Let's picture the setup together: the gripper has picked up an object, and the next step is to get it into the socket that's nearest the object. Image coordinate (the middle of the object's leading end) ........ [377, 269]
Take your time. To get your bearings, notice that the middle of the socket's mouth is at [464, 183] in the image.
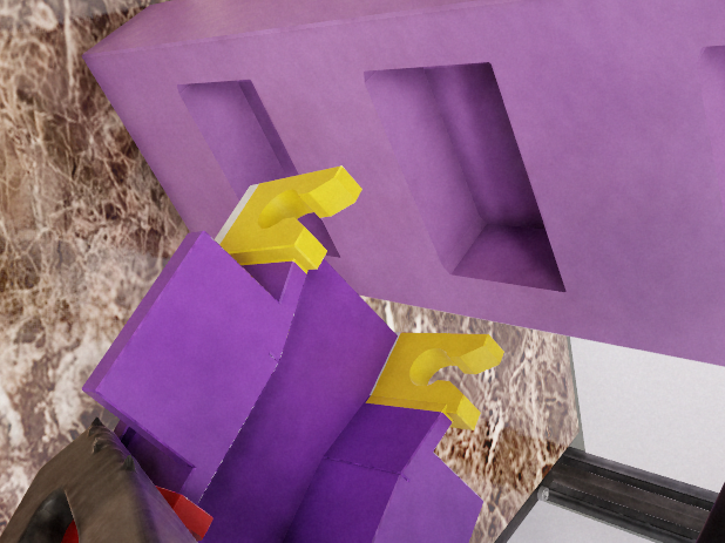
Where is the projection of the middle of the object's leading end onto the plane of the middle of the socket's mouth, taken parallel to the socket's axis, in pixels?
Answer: [450, 175]
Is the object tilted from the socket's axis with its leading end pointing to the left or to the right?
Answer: Left
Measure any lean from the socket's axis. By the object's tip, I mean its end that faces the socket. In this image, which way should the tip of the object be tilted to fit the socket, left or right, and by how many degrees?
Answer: Right, 9 degrees
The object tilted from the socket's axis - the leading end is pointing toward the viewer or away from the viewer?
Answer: Toward
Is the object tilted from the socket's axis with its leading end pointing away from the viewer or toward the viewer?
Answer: Toward
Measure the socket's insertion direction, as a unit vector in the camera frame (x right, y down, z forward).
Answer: [0.59, -0.63, 0.51]
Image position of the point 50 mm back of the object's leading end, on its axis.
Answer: [264, 487]
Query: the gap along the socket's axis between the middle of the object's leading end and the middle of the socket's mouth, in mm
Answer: 32.4 mm
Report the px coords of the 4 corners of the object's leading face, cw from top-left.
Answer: [247, 185], [342, 164], [505, 351], [402, 347]
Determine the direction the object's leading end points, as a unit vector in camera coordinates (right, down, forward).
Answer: [0.46, -0.74, 0.48]
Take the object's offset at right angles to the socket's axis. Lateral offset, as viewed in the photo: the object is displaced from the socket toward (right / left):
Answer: Left
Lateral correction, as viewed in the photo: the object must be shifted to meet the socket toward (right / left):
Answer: Right
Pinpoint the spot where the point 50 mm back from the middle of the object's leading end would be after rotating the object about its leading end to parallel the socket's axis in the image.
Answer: [228, 458]
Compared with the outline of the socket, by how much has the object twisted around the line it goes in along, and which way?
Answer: Anticlockwise, 11°.
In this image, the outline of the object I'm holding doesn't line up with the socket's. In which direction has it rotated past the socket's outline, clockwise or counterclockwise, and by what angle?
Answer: Counterclockwise, 11°.
